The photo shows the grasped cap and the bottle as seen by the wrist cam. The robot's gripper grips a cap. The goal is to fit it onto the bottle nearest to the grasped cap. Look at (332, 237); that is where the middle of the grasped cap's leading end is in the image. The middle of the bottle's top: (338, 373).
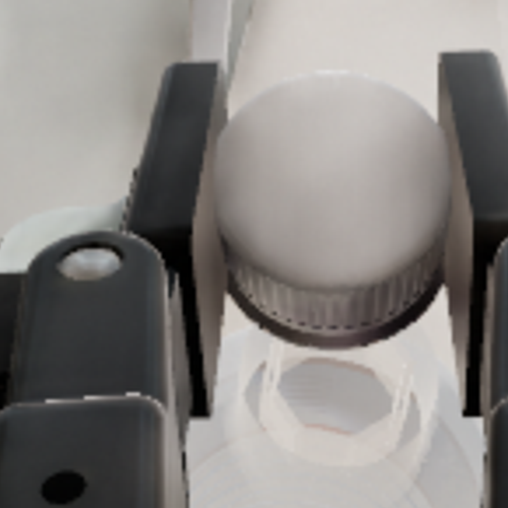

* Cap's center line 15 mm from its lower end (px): (330, 179)
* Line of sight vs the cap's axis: 23.9 degrees
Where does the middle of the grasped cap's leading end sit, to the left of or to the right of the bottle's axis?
Left
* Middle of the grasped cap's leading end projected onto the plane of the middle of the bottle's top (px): (313, 368)
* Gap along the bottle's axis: 36.6 mm
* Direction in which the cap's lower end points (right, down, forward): [0.09, 0.42, 0.90]
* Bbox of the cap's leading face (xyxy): [212, 131, 454, 352]
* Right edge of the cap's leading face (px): (453, 254)
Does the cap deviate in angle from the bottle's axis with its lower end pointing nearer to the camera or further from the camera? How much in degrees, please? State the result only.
Further, 6.6 degrees
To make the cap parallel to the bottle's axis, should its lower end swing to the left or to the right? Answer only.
Left
